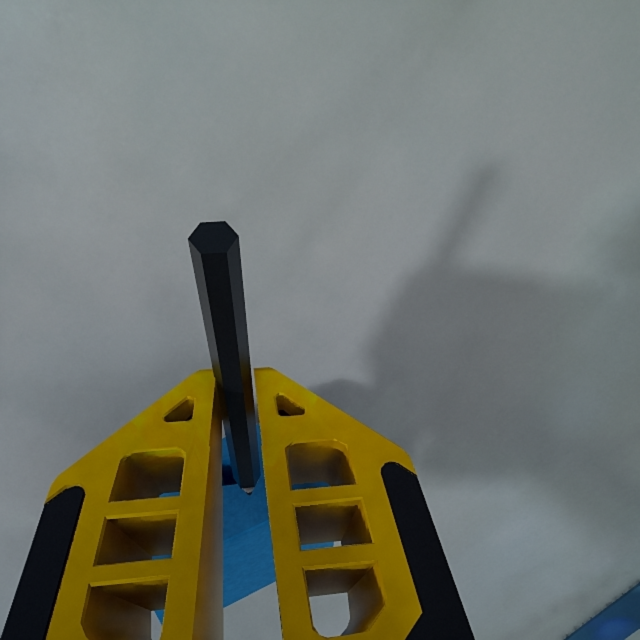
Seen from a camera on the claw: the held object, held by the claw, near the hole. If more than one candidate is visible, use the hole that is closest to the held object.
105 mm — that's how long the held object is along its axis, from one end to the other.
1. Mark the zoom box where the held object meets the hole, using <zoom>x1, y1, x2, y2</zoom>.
<zoom>170, 400, 350, 580</zoom>
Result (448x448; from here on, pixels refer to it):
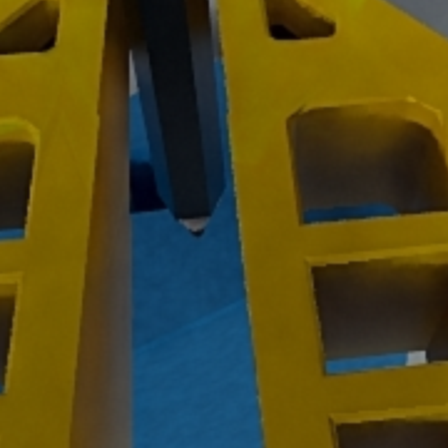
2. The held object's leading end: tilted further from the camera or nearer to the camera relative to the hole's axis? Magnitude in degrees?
Further, 8 degrees
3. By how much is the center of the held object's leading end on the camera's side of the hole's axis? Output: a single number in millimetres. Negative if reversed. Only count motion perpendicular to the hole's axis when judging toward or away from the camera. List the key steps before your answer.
Leading end at (197, 232), hole at (145, 179)
Gap along the axis ≈ 5.4 mm
Pushed straight in, it lands at (200, 254)
Its miss has a component of 84.1 px nearer to the camera
Scale that way ≈ 7.46 px/mm
Offset = 84.1 / 7.46 = 11.3 mm
Answer: 11.3
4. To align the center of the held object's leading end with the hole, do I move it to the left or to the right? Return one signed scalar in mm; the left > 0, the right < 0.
5.3
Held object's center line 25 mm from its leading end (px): (185, 145)
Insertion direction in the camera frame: [-0.03, 0.70, 0.72]
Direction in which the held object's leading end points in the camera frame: [-0.05, 0.60, 0.80]
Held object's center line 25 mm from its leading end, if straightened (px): (184, 117)
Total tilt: 8 degrees
